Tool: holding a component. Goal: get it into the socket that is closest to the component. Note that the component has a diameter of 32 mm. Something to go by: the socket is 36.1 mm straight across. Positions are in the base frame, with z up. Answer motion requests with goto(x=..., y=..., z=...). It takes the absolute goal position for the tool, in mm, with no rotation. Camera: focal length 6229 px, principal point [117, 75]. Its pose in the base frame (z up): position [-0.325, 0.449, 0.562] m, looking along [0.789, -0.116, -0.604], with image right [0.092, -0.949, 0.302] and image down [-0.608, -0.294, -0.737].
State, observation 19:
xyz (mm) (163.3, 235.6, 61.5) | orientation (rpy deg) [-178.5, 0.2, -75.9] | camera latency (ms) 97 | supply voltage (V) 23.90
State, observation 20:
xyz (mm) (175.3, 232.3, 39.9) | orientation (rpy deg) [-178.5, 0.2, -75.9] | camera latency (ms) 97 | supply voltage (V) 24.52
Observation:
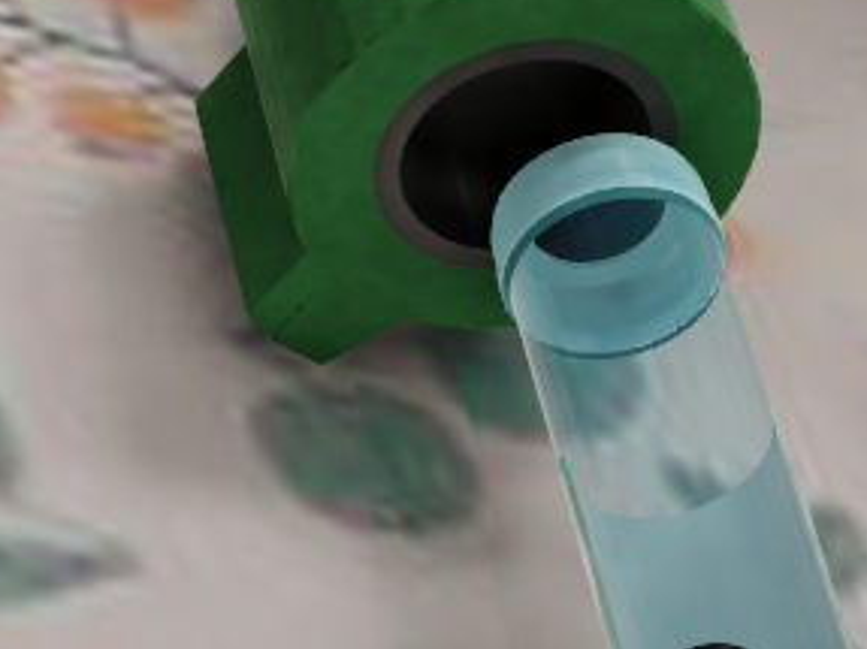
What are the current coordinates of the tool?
(175.3, 232.3, 39.9)

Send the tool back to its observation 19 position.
goto(x=163.3, y=235.6, z=61.5)
